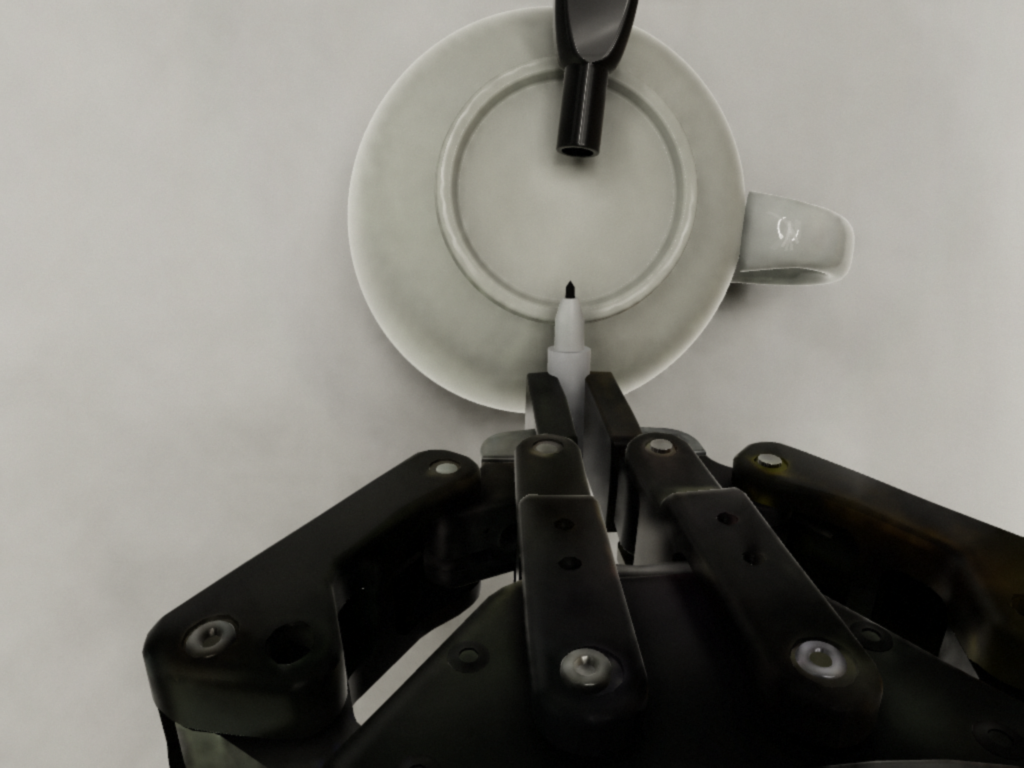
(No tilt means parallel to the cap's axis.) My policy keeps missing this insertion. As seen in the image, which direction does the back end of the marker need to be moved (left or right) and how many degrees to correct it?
Left, 5.6 degrees
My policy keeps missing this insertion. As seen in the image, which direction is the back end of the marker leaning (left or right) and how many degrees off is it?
Right, 5.6 degrees
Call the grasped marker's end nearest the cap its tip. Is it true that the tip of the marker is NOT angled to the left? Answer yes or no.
no
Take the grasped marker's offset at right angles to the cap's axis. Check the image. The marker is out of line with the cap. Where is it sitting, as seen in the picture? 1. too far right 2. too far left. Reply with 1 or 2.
1
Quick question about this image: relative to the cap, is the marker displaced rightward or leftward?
It's displaced rightward.
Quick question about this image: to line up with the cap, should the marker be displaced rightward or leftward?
It should be displaced leftward.
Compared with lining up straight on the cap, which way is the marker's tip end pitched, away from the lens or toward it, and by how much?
Toward the lens, 12.0°
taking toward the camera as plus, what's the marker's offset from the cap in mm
+2.9 mm
